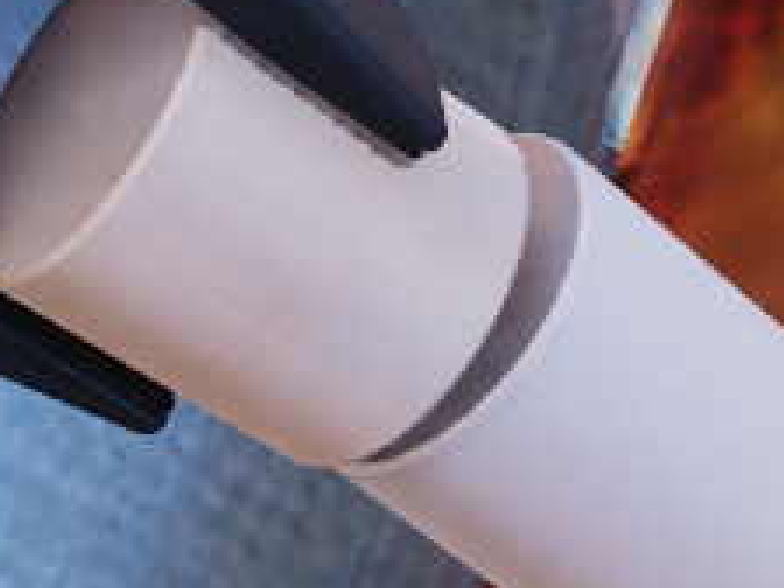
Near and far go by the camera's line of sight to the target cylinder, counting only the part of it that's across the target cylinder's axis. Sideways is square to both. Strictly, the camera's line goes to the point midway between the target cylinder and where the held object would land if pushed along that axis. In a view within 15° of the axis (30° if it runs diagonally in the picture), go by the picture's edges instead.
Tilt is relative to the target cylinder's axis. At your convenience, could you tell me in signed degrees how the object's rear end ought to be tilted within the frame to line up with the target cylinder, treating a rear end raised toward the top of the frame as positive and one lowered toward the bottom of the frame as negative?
+5°
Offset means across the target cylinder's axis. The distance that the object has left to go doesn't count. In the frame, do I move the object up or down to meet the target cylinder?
up
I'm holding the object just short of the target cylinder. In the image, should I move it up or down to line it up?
up
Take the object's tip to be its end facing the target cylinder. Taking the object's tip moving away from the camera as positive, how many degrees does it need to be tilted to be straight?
2°
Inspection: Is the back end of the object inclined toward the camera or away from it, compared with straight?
The back end is inclined 2° away from the camera.
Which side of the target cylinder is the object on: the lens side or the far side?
the lens side
